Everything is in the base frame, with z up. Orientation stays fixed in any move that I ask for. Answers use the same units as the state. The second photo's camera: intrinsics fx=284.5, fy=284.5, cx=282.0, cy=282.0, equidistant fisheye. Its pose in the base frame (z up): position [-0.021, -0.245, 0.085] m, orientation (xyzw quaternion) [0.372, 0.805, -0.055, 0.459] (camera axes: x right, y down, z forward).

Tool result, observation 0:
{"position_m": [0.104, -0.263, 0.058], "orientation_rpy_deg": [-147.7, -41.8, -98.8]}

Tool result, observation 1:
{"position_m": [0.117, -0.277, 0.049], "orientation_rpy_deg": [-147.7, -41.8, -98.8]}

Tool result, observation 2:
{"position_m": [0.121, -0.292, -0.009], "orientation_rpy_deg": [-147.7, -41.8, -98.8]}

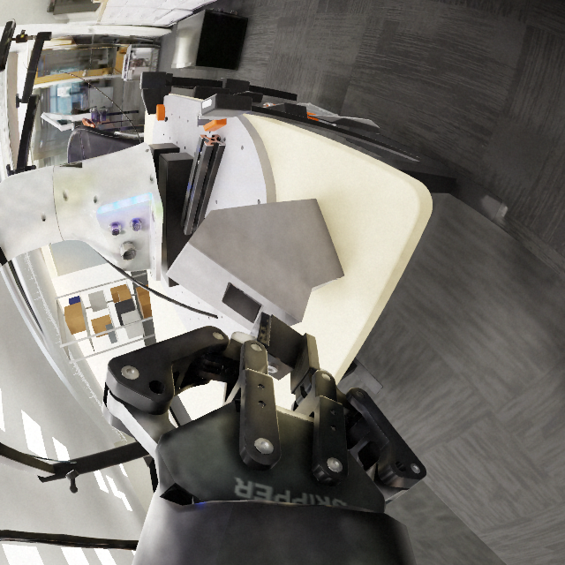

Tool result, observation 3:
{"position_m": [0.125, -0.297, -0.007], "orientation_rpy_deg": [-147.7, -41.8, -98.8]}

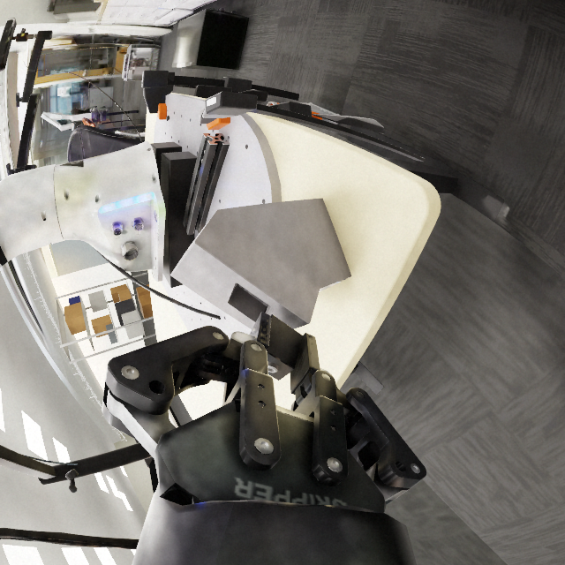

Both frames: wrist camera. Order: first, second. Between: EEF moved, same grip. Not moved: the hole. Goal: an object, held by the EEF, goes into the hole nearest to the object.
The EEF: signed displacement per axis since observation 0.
[0.021, -0.034, -0.065]
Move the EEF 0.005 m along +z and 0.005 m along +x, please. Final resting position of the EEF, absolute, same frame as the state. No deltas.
[0.130, -0.297, -0.002]
